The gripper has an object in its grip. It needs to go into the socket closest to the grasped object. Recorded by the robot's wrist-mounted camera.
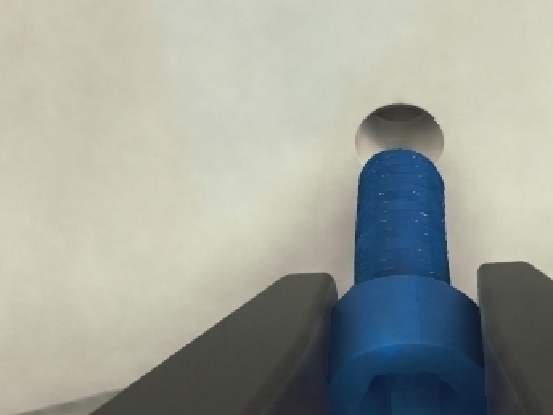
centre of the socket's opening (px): (399, 144)
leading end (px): (401, 182)
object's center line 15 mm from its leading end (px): (405, 288)
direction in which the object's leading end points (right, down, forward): [-0.01, -0.60, 0.80]
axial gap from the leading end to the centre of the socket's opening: 10.5 mm
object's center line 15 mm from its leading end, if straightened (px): (403, 275)
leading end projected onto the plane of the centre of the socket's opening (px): (399, 130)
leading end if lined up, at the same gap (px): (400, 196)
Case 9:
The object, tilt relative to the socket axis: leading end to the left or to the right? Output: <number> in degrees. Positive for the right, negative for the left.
-0.6
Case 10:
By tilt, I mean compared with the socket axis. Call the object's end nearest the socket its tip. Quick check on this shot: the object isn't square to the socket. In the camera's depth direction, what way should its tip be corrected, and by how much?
Away from the camera, 5.2°
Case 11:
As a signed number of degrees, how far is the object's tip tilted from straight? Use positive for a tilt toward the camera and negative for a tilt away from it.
+5.2°
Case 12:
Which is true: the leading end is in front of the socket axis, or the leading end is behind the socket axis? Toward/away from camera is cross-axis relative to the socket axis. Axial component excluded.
in front
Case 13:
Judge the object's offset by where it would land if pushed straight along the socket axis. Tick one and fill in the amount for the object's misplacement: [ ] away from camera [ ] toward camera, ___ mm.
Toward camera, 1.6 mm
